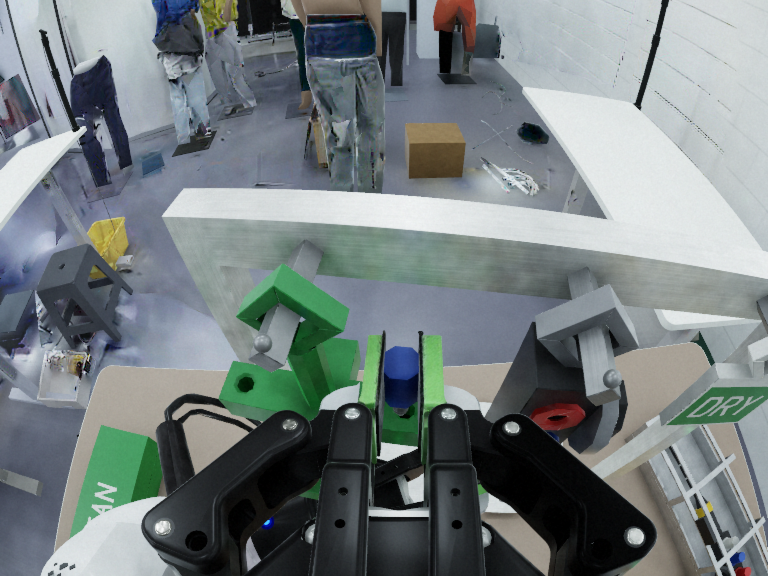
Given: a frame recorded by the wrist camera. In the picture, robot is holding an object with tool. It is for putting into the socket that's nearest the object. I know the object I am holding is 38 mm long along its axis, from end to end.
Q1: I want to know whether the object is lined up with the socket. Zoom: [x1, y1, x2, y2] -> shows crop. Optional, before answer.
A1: [350, 350, 450, 450]
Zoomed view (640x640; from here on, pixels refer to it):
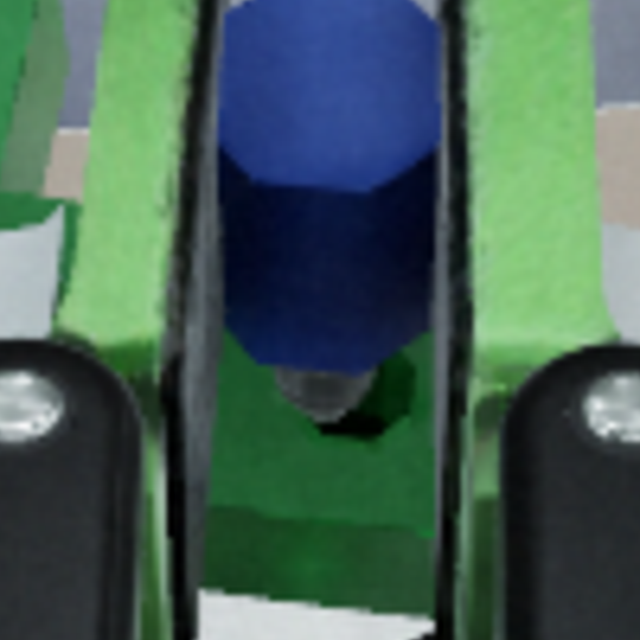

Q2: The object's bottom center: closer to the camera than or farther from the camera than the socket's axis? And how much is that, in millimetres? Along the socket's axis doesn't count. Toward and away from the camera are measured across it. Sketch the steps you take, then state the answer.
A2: Bottom at (324, 399), socket at (355, 376)
Gap along the axis ≈ 11.2 mm
Pushed straight in, it lands at (322, 456)
Its miss has a component of 81.6 px closer to the camera
Scale that way ≈ 12.19 px/mm
Offset = 81.6 / 12.19 = 6.7 mm
Answer: Closer, 6.7 mm

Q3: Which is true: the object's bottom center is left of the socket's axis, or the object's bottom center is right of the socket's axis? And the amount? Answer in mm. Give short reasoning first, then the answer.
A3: Bottom at (324, 399), socket at (355, 376)
Gap along the axis ≈ 11.2 mm
Pushed straight in, it lands at (322, 456)
Its miss has a component of 29.7 px left
Scale that way ≈ 13.4 px/mm
Offset = 29.7 / 13.4 = 2.2 mm
Answer: Left, 2.2 mm

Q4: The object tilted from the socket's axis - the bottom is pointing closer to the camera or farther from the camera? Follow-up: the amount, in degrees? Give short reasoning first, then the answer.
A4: If it were straight, the object would be seen about 23° from end-on
It's seen about 30° from end-on
Its rear end leans 30 - 23 = 7° farther from the camera, so its bottom points closer to the camera
Answer: Closer, 7°

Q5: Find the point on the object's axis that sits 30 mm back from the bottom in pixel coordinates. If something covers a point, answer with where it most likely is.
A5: (326, 155)

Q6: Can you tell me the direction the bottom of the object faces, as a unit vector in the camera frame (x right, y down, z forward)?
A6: [0.03, 0.74, 0.67]

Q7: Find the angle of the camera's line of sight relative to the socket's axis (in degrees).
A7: 23°
